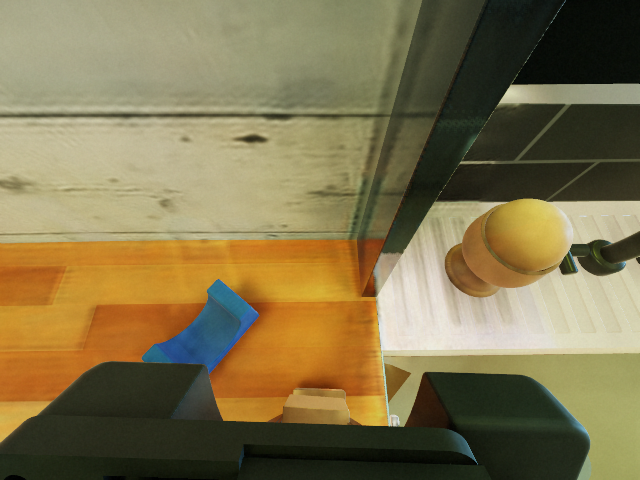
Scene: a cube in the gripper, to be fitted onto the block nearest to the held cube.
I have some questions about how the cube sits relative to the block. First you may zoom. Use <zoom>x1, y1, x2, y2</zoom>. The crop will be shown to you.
<zoom>240, 360, 360, 480</zoom>
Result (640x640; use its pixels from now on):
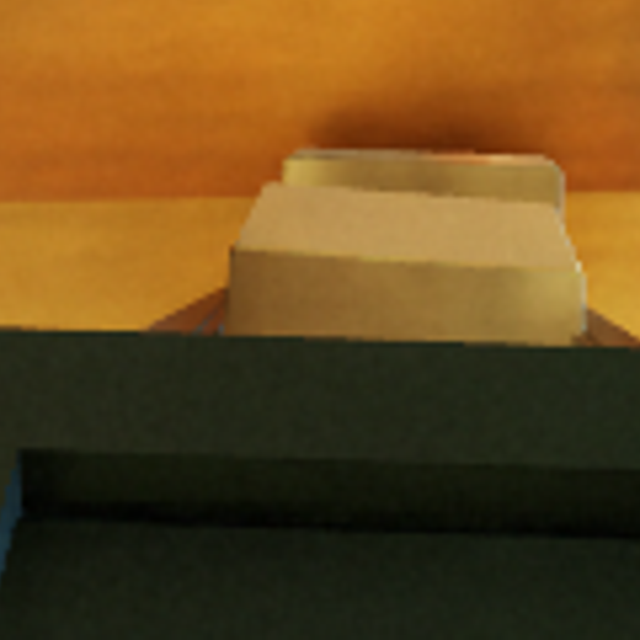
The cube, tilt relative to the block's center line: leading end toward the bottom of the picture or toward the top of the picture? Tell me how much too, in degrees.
Unclear from this view: somewhere between 26.0 deg up and 3.0 deg down. A closer look or another angle would help.
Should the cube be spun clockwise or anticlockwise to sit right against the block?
anticlockwise
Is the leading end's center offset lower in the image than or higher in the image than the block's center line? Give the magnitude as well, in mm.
Lower, 2 mm
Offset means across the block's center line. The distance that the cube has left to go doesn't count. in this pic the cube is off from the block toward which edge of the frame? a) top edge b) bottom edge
b
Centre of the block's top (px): (418, 316)
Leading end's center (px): (398, 359)
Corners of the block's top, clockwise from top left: (281, 153), (565, 163), (566, 493), (260, 481)
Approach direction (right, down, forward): [0.00, 0.42, 0.91]
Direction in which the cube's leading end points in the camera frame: [-0.01, 0.33, 0.94]
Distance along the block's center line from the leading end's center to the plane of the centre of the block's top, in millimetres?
Can't tell exactly when looking along the axis: probably 6 to 25 mm. A side view would settle it.
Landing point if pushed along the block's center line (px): (400, 340)
